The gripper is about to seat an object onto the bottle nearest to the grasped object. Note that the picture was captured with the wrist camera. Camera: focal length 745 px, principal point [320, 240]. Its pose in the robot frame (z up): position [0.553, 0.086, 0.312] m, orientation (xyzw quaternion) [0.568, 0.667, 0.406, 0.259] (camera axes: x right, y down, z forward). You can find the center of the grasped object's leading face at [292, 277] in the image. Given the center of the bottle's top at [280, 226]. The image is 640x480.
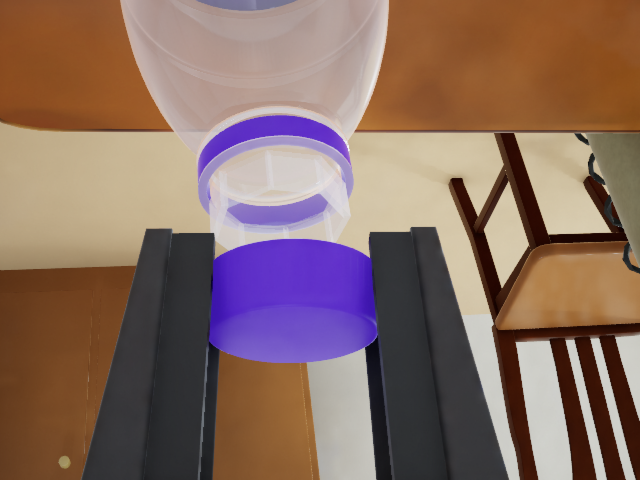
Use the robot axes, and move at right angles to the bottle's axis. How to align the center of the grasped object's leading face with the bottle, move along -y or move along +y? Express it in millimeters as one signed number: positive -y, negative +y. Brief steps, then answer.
Move right ≈ -1.2 mm, along [-0.24, 0.97, 0.00]
Move to the far side ≈ -1.0 mm, along [0.97, 0.24, 0.00]
y: -1.2 × 0.97 + -1.0 × 0.24 = -1.4 mm
Answer: 1.4

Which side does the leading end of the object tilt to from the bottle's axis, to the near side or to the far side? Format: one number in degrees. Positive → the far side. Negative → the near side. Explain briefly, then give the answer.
Leading end at [292, 277]
10 mm back along its center line: [292, 328]
If it were straight, that would be at [297, 325]
The difference has a component of 2.3 px to the far side
At about 2.44 px/mm, that's 2.3 / 2.44 = 0.9 mm
Its back end leans asin(0.9 / 10) = 5° that way, so its leading end points to the near side
Answer: -5

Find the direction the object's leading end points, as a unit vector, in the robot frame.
[-0.11, 0.06, -0.99]

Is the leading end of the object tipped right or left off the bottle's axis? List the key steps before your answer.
Leading end at [292, 277]
10 mm back along its center line: [292, 328]
If it were straight, that would be at [297, 325]
The difference has a component of 4.8 px left
At about 5.53 px/mm, that's 4.8 / 5.53 = 0.9 mm
Its back end leans asin(0.9 / 10) = 5° that way, so its leading end points right
Answer: Right

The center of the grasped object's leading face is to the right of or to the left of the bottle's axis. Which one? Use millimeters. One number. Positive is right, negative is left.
1.2

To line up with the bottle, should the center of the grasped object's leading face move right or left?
Left

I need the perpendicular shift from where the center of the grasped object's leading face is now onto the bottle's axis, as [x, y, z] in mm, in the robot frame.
[-0.7, -1.4, 0.0]

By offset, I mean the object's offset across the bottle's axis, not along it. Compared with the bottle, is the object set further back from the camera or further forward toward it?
Further back

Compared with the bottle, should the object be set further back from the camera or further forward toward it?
Further forward
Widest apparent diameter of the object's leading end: 175 px
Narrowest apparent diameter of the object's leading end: 73 px
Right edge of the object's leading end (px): [379, 275]
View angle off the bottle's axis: 56°
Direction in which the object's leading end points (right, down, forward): [-0.03, -0.89, 0.46]
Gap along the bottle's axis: 11.0 mm
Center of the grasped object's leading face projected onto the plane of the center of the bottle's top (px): [286, 229]
